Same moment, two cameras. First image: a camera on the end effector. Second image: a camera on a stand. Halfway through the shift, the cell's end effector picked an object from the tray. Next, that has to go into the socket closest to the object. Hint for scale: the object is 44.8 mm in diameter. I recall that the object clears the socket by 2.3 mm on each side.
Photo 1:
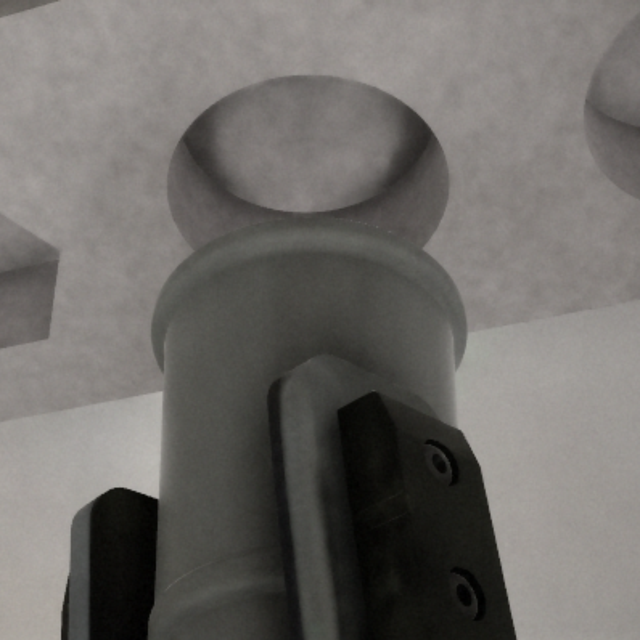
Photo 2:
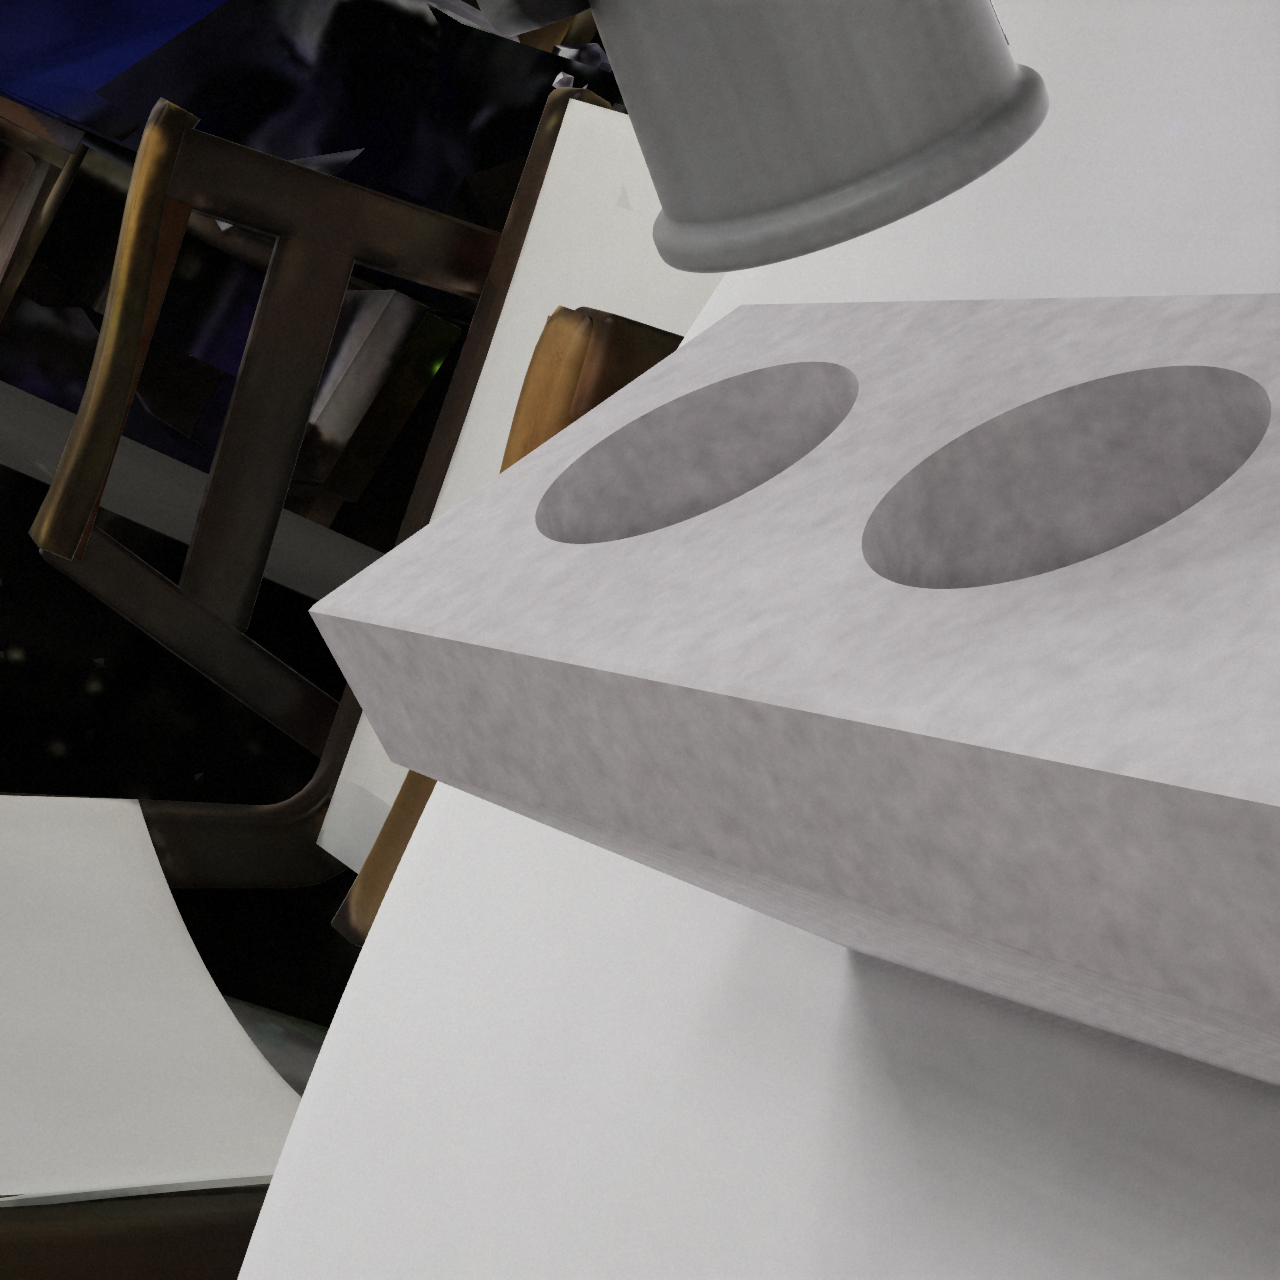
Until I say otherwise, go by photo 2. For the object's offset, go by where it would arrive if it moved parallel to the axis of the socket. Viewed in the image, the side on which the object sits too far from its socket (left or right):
Left
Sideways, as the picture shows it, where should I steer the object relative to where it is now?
Further right
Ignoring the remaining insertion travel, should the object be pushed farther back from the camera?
Yes.
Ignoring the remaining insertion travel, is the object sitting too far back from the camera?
No.
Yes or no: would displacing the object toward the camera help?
No
